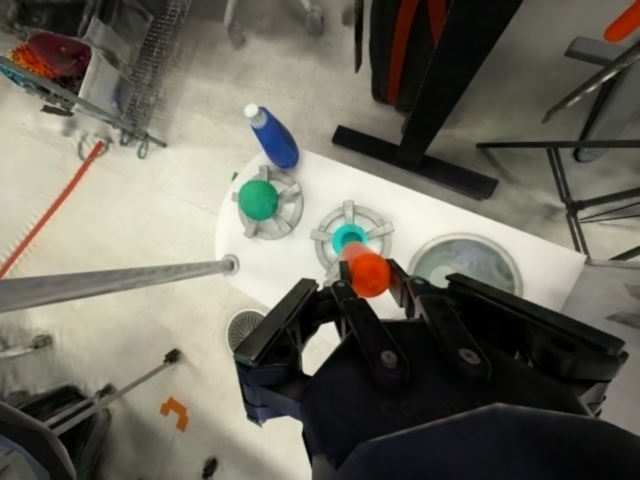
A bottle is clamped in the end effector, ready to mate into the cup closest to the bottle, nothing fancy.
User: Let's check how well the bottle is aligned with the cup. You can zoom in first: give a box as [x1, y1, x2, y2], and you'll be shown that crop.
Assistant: [290, 200, 420, 330]
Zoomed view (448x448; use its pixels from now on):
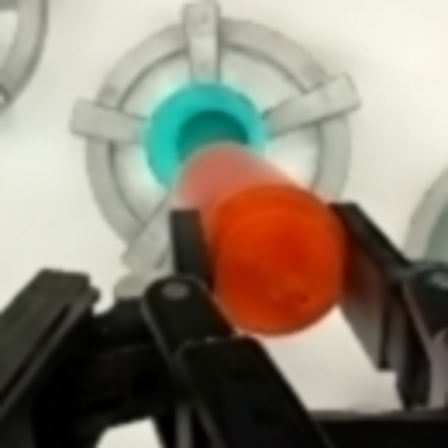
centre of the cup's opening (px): (205, 142)
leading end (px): (224, 191)
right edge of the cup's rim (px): (264, 142)
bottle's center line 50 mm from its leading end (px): (242, 235)
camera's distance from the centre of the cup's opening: 27.4 cm
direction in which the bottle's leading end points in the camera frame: [0.07, -0.17, 0.98]
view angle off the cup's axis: 4°
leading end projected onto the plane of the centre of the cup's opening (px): (226, 187)
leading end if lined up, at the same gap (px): (199, 140)

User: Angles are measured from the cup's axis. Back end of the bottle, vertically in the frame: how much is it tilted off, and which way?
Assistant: 12°, down

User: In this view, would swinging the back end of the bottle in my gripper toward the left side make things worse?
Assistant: No

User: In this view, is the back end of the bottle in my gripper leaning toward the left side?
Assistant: No

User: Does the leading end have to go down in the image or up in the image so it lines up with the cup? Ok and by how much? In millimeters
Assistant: up, 18 mm

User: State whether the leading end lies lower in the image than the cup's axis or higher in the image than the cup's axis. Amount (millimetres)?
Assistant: lower, 18 mm
